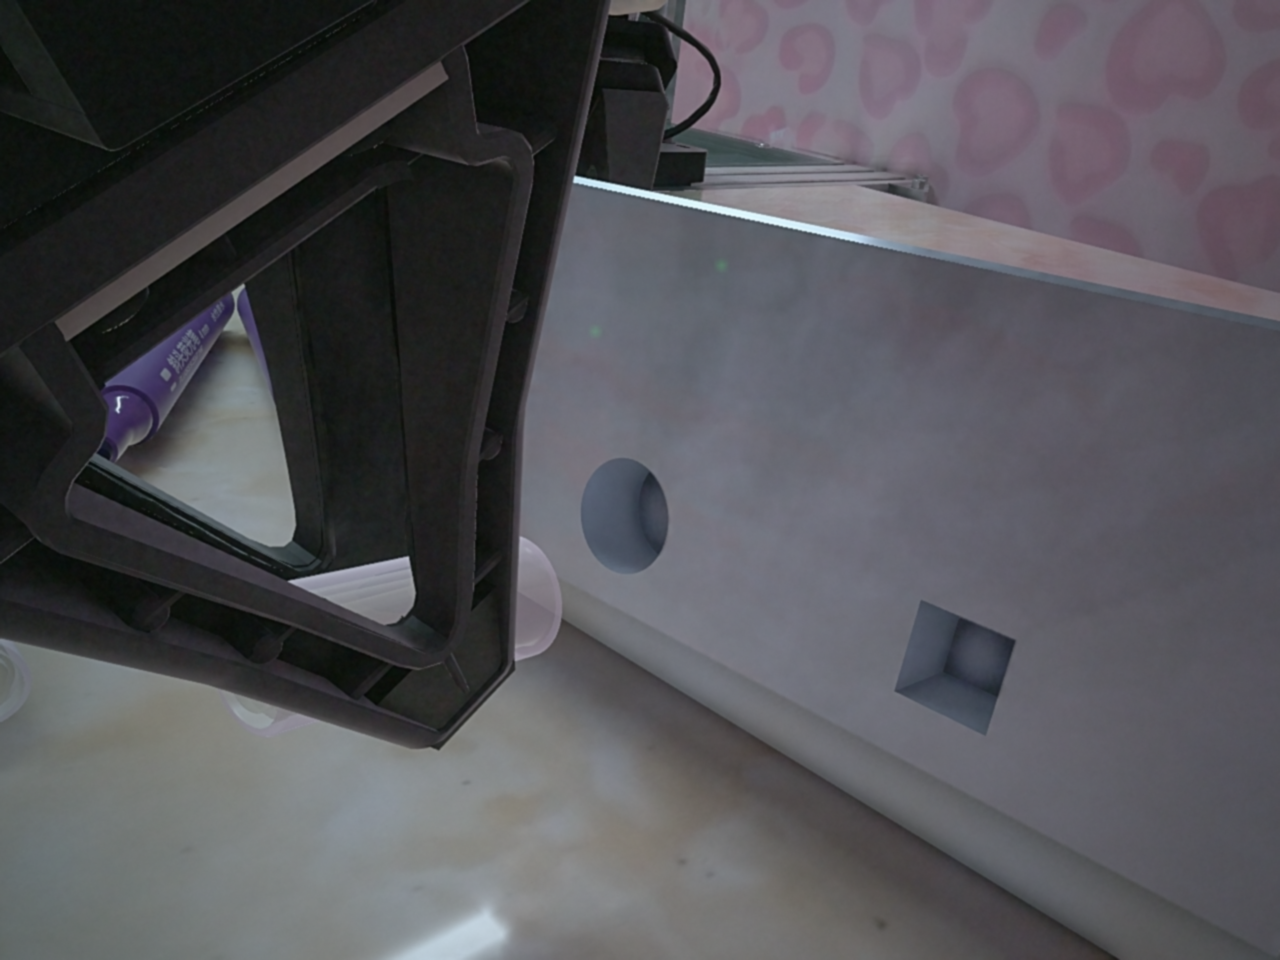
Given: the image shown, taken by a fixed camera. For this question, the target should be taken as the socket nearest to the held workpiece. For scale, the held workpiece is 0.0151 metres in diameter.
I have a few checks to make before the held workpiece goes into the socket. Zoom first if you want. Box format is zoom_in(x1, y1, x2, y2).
zoom_in(360, 380, 820, 840)
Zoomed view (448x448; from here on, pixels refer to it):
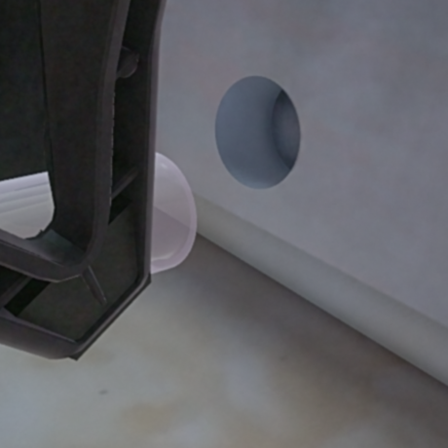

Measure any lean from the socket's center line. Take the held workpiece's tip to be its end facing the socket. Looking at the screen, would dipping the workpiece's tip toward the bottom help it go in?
Yes

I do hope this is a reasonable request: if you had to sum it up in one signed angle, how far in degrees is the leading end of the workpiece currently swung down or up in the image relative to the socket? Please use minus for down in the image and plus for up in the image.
+4°

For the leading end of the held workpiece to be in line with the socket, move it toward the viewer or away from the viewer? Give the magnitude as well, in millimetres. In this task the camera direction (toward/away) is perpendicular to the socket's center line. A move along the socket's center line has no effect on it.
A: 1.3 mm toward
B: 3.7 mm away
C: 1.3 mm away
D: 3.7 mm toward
B

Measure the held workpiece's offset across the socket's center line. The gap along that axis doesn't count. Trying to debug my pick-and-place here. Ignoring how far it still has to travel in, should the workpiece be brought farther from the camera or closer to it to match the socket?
Farther

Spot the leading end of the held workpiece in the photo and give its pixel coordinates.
(155, 209)

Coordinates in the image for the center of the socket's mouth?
(256, 132)

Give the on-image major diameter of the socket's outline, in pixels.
113

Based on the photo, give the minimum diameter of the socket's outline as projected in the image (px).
85

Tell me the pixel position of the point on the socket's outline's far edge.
(215, 139)

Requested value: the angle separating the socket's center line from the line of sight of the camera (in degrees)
41

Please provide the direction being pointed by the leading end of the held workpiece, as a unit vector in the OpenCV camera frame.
[0.66, -0.11, 0.74]

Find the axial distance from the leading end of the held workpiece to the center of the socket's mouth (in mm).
25.3

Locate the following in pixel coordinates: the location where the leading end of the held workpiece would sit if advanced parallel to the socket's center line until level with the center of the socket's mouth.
(283, 188)

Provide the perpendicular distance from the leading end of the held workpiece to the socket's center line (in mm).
9.4
